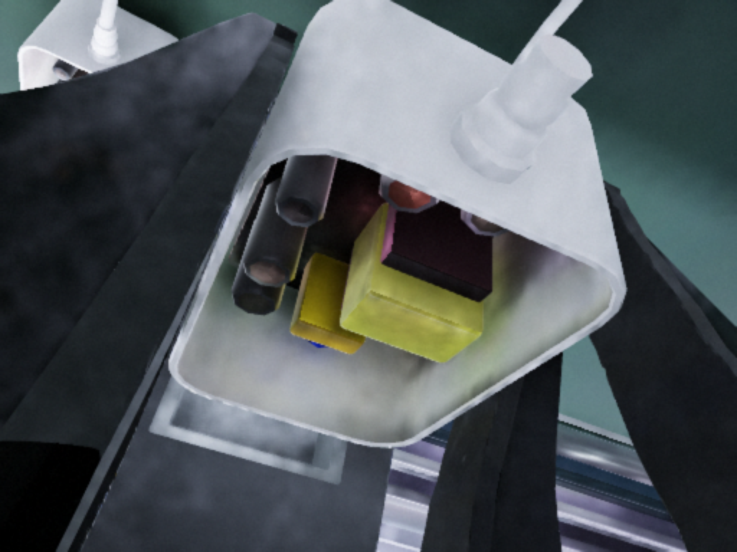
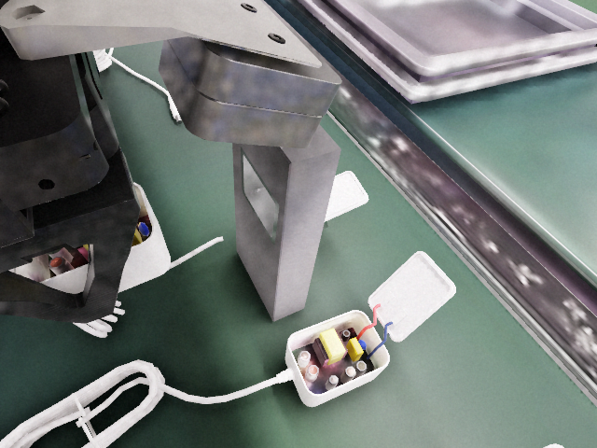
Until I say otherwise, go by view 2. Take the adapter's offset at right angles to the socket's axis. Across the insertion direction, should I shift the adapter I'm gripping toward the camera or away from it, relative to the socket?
I should shift it away from the camera.
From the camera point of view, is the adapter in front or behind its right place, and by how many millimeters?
In front, 7.5 mm
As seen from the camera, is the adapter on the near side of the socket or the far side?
near
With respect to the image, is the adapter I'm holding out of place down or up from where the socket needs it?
up
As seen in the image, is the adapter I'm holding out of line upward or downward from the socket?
upward
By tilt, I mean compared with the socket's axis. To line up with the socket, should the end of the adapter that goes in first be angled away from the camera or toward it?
away
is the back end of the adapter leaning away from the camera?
yes
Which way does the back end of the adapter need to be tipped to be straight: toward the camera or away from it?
The back end needs to be tipped toward the camera.
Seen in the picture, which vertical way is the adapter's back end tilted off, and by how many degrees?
Down, 4.0°
